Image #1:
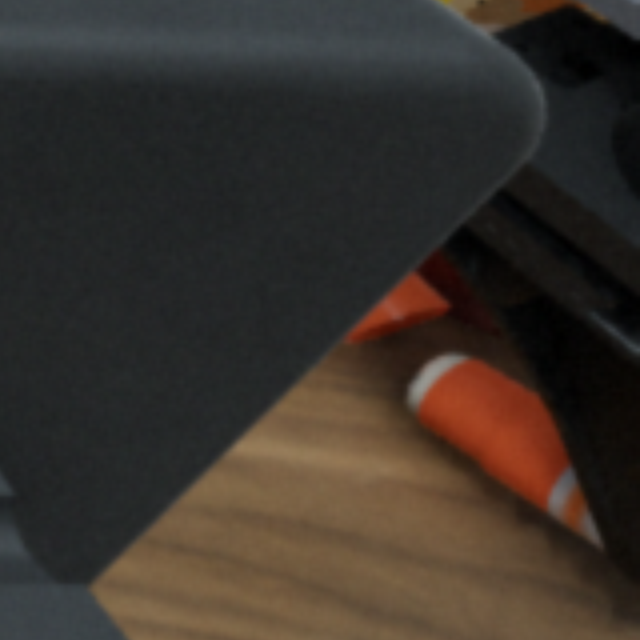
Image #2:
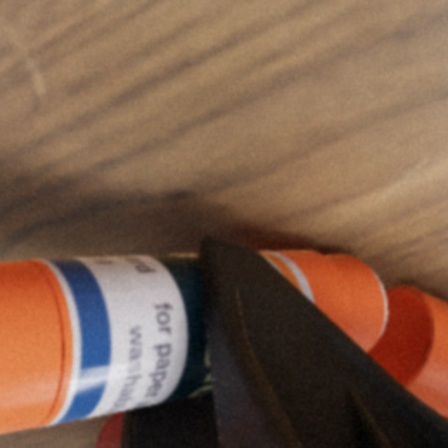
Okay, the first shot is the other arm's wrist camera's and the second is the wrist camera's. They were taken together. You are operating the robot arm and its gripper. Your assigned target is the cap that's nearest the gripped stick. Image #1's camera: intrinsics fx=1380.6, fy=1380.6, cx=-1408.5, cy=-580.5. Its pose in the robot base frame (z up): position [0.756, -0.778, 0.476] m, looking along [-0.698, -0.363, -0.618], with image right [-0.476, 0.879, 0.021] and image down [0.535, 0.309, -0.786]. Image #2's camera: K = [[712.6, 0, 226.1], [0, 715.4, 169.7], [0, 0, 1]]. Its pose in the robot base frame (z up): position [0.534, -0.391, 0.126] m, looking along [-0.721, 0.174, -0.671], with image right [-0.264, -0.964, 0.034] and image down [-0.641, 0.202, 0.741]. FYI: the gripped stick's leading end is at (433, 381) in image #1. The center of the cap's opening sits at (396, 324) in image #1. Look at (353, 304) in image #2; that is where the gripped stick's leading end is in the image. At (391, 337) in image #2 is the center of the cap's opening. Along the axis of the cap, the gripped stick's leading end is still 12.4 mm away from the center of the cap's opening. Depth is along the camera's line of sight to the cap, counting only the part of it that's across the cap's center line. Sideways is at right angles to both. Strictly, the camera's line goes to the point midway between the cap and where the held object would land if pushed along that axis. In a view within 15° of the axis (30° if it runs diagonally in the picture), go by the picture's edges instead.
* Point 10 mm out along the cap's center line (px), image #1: (438, 365)
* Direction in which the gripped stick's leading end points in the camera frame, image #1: [-0.20, -0.26, 0.94]
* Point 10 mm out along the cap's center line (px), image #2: (361, 325)
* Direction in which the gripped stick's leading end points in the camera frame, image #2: [0.75, 0.05, 0.66]
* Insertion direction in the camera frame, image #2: [0.79, 0.39, 0.47]
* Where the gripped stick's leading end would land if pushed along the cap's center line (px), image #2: (389, 319)
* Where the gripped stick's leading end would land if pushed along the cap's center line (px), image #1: (381, 331)

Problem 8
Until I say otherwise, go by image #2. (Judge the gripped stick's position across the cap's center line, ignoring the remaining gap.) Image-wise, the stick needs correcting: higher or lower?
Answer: Lower

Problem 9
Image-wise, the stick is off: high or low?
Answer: High

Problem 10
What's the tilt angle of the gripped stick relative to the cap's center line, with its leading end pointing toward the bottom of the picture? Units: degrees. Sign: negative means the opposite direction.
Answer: -19

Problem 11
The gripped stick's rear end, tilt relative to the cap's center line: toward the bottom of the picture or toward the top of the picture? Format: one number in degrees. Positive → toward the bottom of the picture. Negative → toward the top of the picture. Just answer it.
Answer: 19

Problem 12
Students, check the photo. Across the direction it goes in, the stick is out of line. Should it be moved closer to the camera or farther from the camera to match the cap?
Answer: Closer

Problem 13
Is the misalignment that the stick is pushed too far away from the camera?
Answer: Yes

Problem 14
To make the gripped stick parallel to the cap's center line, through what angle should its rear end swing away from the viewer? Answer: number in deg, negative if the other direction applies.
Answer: 13

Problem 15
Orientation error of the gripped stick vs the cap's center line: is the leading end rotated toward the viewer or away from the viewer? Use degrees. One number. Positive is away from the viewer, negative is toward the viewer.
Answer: 13
